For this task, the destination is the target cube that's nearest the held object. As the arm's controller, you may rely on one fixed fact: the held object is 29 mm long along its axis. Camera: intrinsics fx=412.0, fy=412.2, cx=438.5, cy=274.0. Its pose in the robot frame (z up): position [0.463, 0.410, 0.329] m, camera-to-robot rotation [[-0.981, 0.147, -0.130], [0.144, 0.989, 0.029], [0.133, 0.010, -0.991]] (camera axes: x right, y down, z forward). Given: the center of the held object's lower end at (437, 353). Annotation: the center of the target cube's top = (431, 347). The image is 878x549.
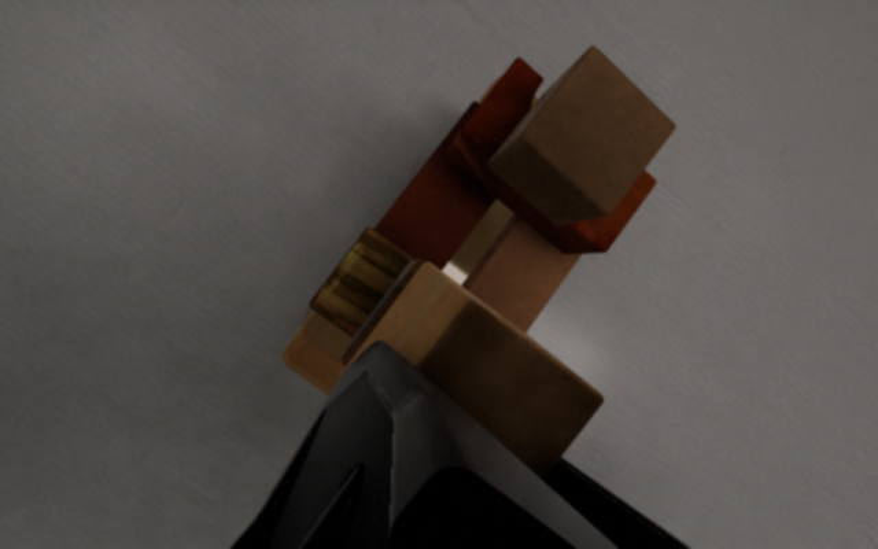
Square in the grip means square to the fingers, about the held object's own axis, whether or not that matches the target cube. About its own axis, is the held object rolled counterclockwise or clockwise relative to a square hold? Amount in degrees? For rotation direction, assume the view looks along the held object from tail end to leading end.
Clockwise, 0.9 degrees
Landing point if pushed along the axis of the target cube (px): (433, 347)
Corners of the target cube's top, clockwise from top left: (418, 256), (519, 332), (443, 437), (338, 362)
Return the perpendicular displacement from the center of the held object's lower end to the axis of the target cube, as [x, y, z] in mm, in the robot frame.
[0.5, -0.3, 0.0]
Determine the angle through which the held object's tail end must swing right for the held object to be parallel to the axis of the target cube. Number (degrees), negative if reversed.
-5.9
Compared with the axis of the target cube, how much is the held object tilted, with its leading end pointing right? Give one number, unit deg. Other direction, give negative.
-5.9
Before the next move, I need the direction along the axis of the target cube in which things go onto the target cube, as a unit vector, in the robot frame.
[0.00, 0.00, -1.00]
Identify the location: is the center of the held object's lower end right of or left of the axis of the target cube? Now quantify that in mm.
Right, 1 mm
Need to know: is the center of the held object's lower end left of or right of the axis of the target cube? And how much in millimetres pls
Right, 1 mm
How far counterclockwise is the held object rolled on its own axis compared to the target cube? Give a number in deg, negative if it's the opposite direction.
+1.1
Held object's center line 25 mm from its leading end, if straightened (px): (458, 386)
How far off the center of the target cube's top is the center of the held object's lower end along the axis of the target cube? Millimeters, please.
Can't tell exactly from nearly end-on: about 3 to 14 mm. A side view would help.
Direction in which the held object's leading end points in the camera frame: [-0.23, -0.21, 0.95]
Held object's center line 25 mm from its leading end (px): (474, 417)
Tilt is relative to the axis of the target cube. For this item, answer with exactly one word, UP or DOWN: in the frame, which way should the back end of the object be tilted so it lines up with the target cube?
UP
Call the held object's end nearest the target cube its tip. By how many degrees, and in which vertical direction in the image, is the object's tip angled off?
11.6° up
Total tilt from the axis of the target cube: 13.0 degrees
